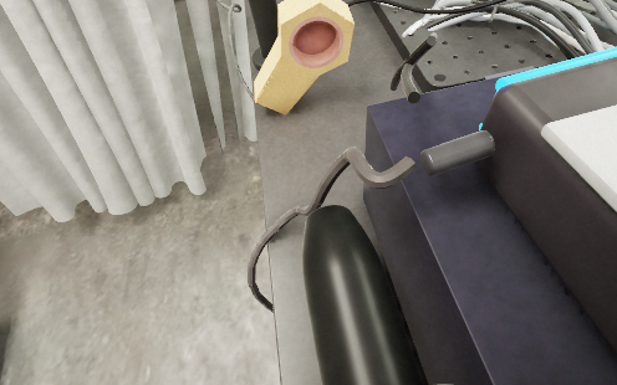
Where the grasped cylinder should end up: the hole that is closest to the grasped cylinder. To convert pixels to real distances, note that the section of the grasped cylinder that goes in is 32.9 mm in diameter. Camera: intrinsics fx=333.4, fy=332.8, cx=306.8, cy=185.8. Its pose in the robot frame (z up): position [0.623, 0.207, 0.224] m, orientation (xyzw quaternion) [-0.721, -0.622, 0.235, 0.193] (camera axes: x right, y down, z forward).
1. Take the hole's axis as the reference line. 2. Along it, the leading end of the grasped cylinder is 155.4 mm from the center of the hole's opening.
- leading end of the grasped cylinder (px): [327, 216]
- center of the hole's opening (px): [316, 44]
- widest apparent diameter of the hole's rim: 48 px
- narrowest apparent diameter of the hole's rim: 42 px
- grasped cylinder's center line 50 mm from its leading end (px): [351, 309]
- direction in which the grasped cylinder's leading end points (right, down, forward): [-0.18, -0.78, 0.60]
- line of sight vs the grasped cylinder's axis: 59°
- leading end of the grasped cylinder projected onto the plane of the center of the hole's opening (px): [299, 52]
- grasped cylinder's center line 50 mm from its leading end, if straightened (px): [344, 311]
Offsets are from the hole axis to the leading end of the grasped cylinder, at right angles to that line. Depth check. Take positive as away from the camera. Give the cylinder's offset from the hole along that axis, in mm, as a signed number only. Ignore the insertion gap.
+3
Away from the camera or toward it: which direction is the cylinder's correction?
Toward the camera.
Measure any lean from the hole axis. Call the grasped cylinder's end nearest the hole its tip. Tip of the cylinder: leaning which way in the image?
Left
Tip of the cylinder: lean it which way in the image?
Right
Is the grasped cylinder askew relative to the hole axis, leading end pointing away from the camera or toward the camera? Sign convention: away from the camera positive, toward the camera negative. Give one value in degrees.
+1
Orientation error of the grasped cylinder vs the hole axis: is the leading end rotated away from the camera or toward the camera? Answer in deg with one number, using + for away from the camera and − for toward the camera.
+1
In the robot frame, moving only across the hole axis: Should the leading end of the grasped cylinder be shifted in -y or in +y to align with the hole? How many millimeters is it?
+y, 15 mm
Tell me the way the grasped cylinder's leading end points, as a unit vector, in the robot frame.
[-1.00, -0.06, -0.02]
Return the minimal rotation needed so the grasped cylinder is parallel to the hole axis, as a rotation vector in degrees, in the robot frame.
[0, 1, -4]
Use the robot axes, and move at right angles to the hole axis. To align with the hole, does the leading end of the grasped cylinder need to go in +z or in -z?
+z
